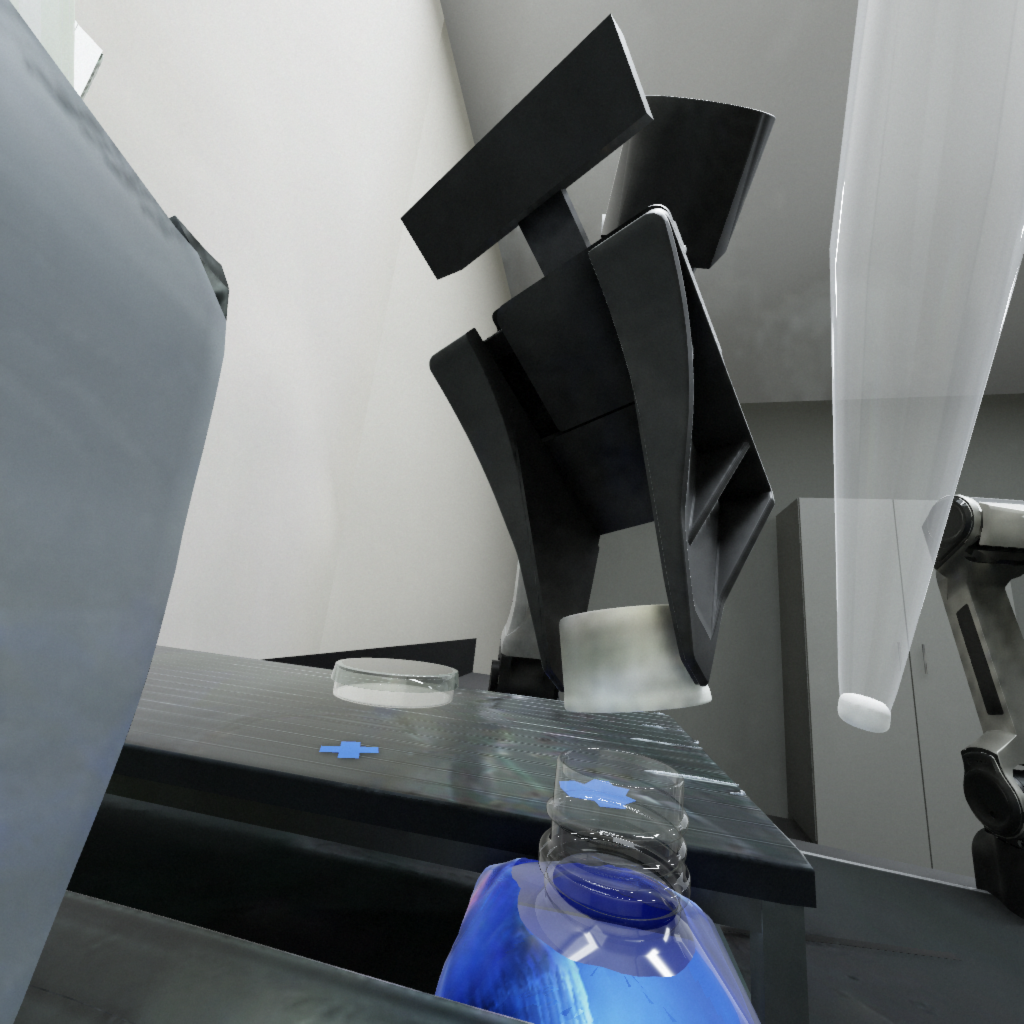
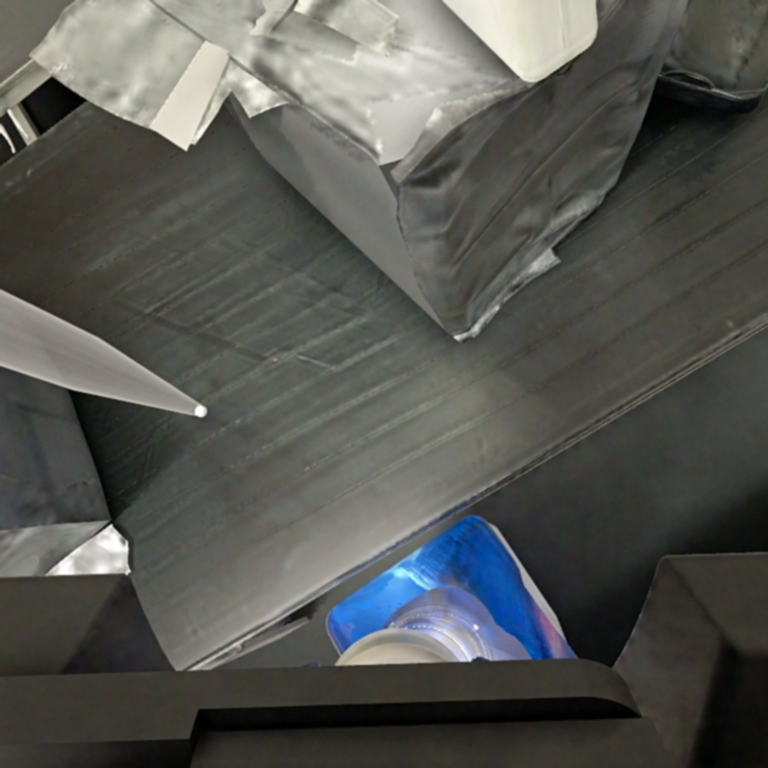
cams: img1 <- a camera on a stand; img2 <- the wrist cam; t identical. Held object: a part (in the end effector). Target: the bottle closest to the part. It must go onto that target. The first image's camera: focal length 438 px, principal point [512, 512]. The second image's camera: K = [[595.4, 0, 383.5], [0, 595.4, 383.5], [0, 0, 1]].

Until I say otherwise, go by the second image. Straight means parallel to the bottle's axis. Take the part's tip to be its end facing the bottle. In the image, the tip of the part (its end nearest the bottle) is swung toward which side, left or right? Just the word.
left

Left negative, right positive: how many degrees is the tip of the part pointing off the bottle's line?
-12°

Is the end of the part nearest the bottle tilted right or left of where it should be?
left

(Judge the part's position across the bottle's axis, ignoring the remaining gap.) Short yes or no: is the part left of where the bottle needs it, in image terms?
Yes

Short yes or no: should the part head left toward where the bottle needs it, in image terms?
No

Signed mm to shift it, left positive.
-3.0 mm

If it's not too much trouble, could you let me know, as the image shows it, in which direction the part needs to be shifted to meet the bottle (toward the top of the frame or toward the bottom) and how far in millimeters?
Toward the top of the frame, 3.0 mm

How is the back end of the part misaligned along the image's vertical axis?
Tilted up

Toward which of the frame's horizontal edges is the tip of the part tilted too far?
Toward the bottom edge
